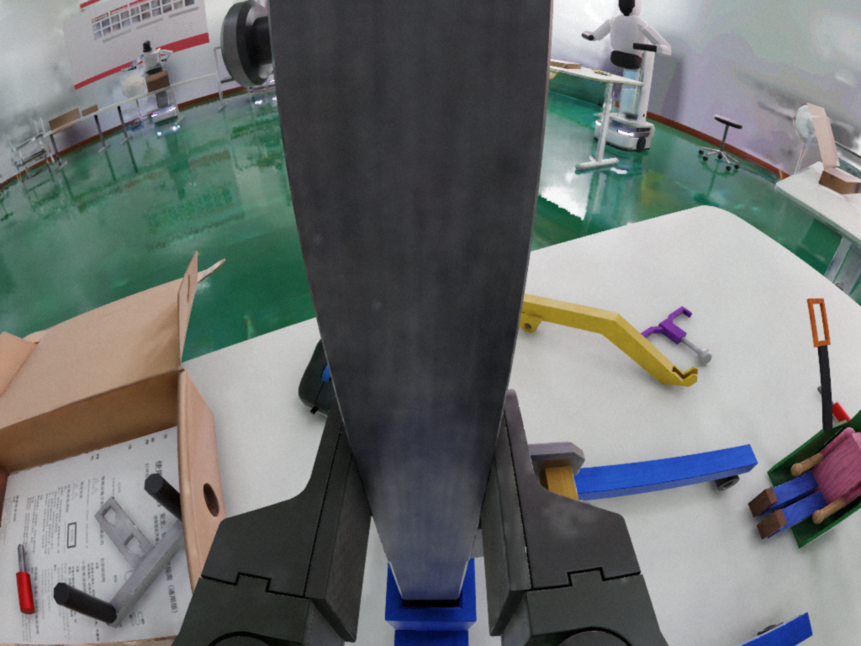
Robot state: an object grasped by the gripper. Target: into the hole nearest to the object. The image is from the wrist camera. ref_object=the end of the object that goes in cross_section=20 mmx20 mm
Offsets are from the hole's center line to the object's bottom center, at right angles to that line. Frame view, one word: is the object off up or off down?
up
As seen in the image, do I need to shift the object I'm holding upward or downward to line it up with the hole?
downward
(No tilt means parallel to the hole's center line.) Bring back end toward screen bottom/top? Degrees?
Toward screen bottom, 2.3°
